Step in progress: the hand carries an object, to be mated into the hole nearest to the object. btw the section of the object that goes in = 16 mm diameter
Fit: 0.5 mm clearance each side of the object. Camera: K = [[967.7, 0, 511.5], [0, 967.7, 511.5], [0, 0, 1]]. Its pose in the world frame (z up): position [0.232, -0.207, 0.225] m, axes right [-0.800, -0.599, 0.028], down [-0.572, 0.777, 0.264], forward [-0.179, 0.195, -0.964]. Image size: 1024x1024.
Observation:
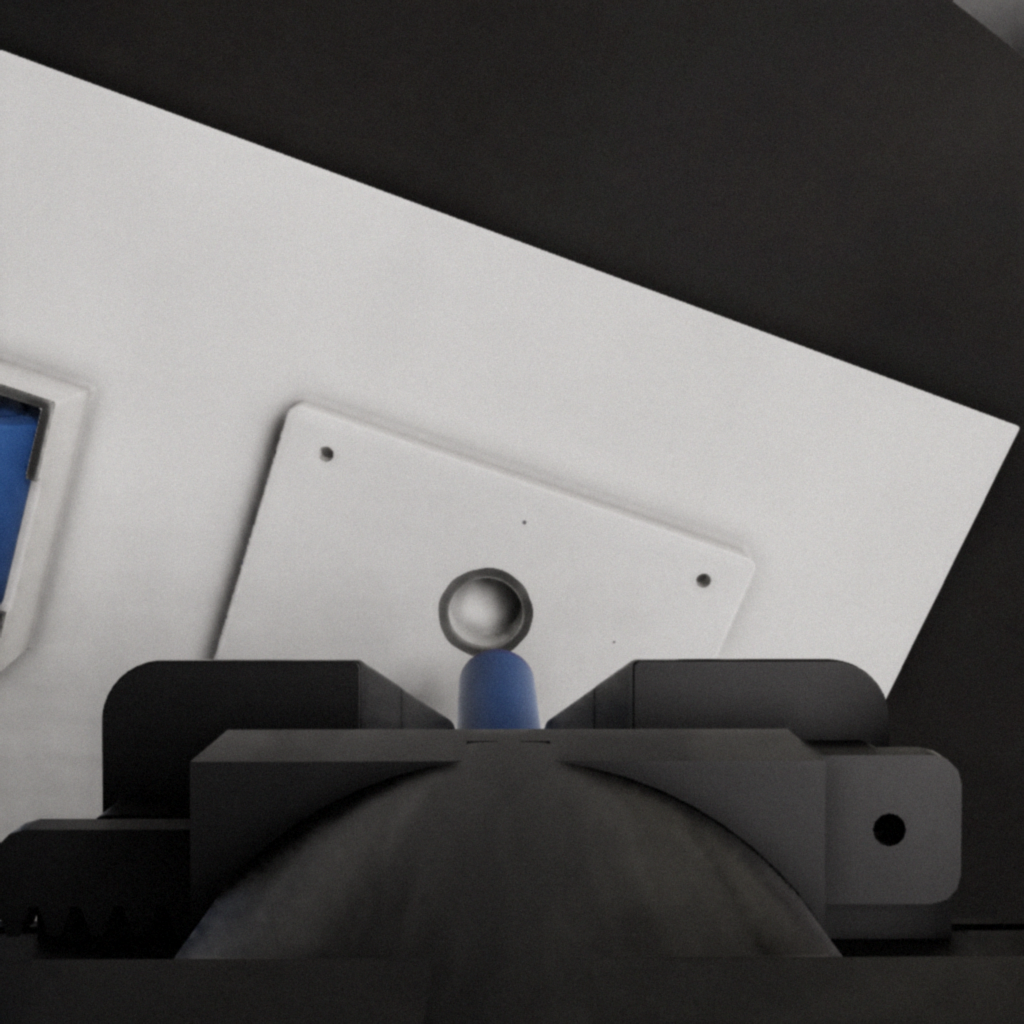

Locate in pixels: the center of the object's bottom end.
(496, 683)
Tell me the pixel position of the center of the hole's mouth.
(485, 613)
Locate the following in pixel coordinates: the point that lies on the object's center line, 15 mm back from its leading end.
(497, 715)
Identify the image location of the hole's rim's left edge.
(448, 613)
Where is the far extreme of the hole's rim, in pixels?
(486, 647)
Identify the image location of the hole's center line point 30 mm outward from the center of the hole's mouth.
(485, 667)
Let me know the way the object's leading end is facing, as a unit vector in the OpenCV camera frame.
[-0.03, -0.24, 0.97]
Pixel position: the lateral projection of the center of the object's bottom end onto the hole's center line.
(485, 651)
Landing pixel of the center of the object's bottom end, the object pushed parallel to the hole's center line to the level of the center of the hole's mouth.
(495, 642)
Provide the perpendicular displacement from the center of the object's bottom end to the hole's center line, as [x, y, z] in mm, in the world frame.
[6.2, -4.5, 0.0]
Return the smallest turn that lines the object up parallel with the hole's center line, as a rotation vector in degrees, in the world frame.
[-1, -1, 0]
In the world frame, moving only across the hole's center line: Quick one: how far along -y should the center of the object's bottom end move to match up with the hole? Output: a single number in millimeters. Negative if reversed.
+4.5
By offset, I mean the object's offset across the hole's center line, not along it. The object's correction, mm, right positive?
-2.2 mm
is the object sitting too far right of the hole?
yes
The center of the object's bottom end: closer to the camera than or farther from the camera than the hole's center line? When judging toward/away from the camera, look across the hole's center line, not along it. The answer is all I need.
farther
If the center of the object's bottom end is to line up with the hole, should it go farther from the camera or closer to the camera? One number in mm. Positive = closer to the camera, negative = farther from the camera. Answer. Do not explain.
+7.3
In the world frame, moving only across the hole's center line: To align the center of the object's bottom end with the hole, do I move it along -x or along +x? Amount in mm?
6.2 mm +x
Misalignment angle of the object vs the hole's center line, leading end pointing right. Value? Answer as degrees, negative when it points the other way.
0
